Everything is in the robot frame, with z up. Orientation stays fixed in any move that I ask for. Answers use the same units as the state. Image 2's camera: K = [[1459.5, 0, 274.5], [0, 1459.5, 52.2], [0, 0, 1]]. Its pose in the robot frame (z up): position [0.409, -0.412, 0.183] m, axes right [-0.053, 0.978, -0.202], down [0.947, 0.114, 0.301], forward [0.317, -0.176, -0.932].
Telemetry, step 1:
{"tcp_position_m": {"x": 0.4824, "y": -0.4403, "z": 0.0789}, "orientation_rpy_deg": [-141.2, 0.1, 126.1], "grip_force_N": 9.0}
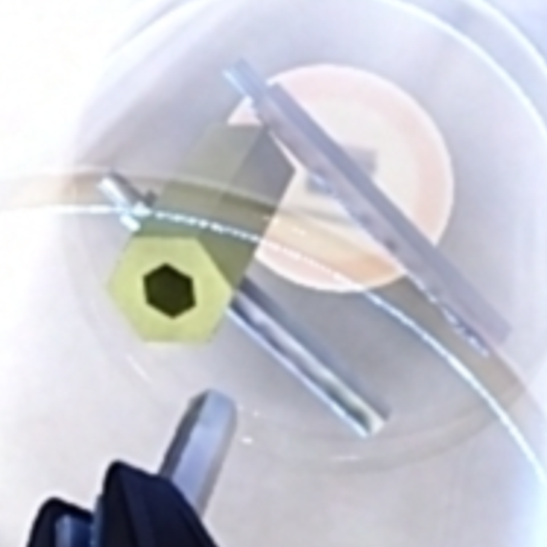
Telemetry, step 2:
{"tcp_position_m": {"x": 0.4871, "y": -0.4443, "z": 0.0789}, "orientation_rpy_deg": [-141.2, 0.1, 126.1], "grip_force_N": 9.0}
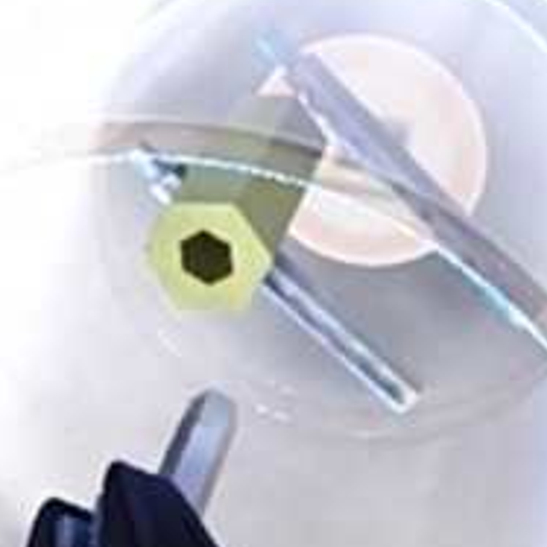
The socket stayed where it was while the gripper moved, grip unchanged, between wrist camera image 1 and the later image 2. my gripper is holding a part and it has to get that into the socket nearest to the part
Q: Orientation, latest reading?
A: [-141.2, 0.1, 126.1]
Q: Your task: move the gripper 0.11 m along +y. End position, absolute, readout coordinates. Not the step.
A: {"x": 0.4871, "y": -0.3343, "z": 0.0789}
